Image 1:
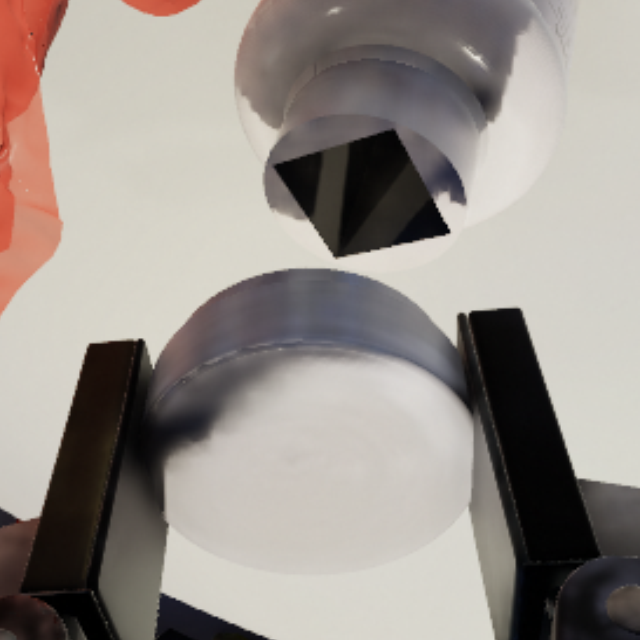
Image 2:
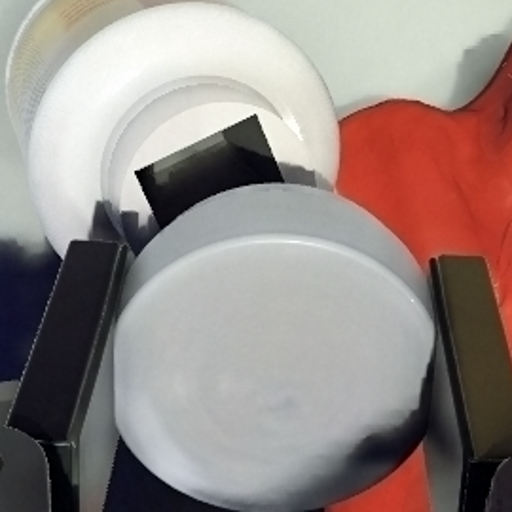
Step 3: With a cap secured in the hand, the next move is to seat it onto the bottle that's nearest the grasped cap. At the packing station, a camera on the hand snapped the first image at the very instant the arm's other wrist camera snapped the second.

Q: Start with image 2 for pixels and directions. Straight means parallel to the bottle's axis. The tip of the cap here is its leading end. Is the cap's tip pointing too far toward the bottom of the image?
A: No

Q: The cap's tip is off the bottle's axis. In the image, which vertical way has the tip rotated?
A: Up

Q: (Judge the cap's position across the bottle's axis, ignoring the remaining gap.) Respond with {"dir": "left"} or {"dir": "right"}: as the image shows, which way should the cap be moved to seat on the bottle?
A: {"dir": "right"}

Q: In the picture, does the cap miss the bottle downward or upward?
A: It misses downward in the picture.

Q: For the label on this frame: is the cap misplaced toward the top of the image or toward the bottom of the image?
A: Bottom

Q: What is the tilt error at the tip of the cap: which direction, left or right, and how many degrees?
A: Right, 16°
